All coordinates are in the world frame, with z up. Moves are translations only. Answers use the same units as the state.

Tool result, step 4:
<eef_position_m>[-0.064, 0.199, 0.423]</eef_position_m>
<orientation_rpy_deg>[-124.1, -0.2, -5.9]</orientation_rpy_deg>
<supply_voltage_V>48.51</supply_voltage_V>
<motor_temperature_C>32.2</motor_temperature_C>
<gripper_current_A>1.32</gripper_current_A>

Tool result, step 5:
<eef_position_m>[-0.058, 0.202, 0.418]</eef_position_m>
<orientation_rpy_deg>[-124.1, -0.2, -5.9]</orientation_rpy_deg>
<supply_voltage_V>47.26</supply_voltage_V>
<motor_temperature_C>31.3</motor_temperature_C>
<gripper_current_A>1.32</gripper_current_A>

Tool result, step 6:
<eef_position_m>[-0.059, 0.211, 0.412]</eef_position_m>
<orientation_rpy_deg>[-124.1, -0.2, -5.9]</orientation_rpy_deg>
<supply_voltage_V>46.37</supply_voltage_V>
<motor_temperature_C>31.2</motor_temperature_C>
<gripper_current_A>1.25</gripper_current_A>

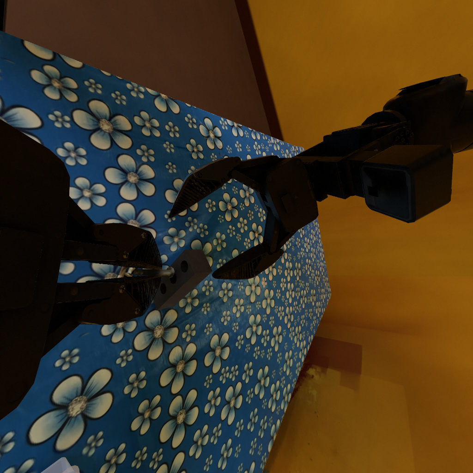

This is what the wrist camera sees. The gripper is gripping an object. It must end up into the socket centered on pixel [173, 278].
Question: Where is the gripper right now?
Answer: [-0.059, 0.211, 0.412]
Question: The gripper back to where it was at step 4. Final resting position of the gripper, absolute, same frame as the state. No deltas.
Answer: [-0.064, 0.199, 0.423]
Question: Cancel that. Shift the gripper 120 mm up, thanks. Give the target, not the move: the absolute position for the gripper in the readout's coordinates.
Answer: [-0.059, 0.211, 0.532]
